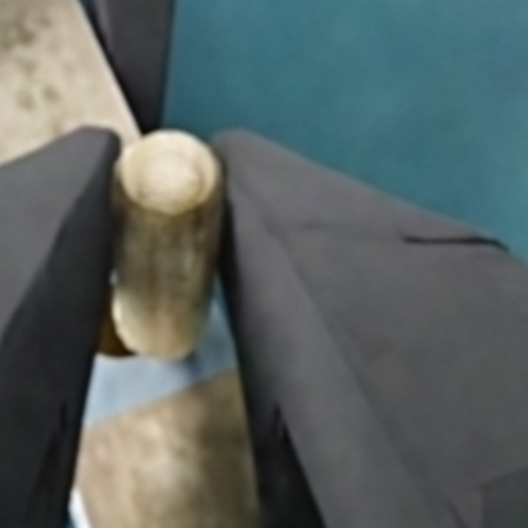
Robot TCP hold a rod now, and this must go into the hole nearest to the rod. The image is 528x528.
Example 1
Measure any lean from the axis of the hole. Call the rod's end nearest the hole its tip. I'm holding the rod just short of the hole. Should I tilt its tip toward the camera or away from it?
Toward the camera.

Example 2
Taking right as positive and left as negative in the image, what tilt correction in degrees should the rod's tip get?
4°

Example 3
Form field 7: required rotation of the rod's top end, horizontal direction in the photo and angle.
Left, 4°

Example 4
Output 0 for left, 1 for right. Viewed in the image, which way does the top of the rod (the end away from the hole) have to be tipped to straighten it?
0

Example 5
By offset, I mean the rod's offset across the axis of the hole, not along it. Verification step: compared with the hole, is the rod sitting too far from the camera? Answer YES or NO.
NO

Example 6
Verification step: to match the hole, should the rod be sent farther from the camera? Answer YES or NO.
YES

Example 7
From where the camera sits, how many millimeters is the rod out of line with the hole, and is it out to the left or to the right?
3 mm, to the right
